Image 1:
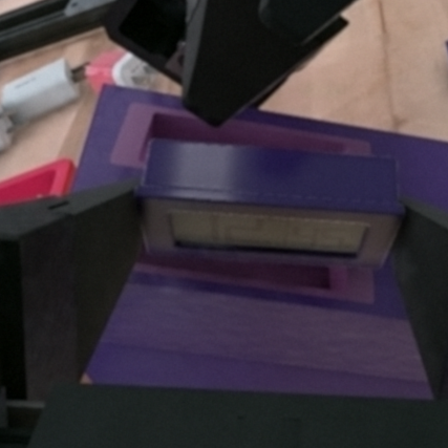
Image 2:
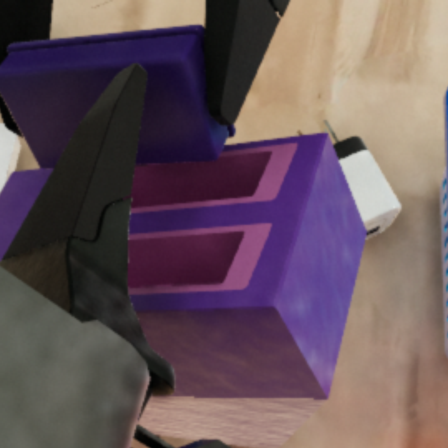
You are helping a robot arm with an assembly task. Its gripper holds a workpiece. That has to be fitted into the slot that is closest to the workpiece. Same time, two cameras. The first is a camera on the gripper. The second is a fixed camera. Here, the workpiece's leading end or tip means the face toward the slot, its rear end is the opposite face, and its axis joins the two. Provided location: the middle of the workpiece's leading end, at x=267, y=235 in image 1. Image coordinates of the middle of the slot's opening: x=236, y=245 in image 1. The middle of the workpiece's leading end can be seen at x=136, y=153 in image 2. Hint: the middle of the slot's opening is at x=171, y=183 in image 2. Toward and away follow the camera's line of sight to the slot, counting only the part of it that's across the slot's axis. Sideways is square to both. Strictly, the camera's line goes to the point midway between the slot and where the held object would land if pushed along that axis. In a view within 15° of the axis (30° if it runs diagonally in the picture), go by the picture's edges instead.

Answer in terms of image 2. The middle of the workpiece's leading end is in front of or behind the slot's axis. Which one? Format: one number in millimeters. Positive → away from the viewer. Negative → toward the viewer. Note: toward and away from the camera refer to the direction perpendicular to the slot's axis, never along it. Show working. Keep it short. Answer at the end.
Image 2: leading end at x=136, y=153, slot at x=171, y=183
Image 1: leading end at x=267, y=235, slot at x=236, y=245
Let g be the gap along the axis, d the offset away from image 2's camera, and s the offset to the right in image 2
s ≈ -4.1 mm
In image 2 it looks 12.0 mm out along the axis: 0.83 g + 0.56 d + 0.01 s = 12.0
In image 1 it looks 4.4 mm out along the axis: 0.48 g - 0.61 d - 0.63 s = 4.4
Solving: g = 10.8 mm, d = 5.5 mm
=> 5.5
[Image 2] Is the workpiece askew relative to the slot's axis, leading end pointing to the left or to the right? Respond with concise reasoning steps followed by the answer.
Leading end at x=136, y=153
30 mm back along its center line: x=95, y=56
If it were straight, that would be at x=80, y=65
The difference has a component of 17.1 px to the right
At about 3.9 px/mm, that's 17.1 / 3.9 = 4.4 mm
Its rear end leans asin(4.4 / 30) = 8° that way, so its leading end points to the left
=> Left
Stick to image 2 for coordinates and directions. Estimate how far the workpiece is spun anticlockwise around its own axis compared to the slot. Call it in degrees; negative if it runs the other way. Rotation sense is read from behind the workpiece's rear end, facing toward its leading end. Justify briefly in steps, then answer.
Across its leading end, its midline runs from x=49, y=157 to x=229, y=148
Matched to the slot, that would run from x=50, y=155 to x=228, y=150
So it's rolled about 2° anticlockwise
=> 2
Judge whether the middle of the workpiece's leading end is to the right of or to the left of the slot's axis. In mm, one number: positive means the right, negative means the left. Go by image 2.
-4.1
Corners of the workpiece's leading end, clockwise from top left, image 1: x=156, y=200, x=378, y=215, x=379, y=270, x=147, y=255
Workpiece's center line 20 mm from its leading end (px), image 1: x=270, y=199
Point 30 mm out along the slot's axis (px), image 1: x=252, y=184
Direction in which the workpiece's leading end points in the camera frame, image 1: [-0.10, 0.55, 0.83]
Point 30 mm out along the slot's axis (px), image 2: x=120, y=99
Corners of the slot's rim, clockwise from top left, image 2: x=96, y=171, x=272, y=150, x=257, y=196, x=75, y=213
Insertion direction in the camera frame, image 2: [0.34, 0.59, 0.73]
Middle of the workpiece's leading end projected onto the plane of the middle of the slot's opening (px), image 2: x=153, y=181
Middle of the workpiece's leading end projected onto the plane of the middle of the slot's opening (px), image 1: x=260, y=254
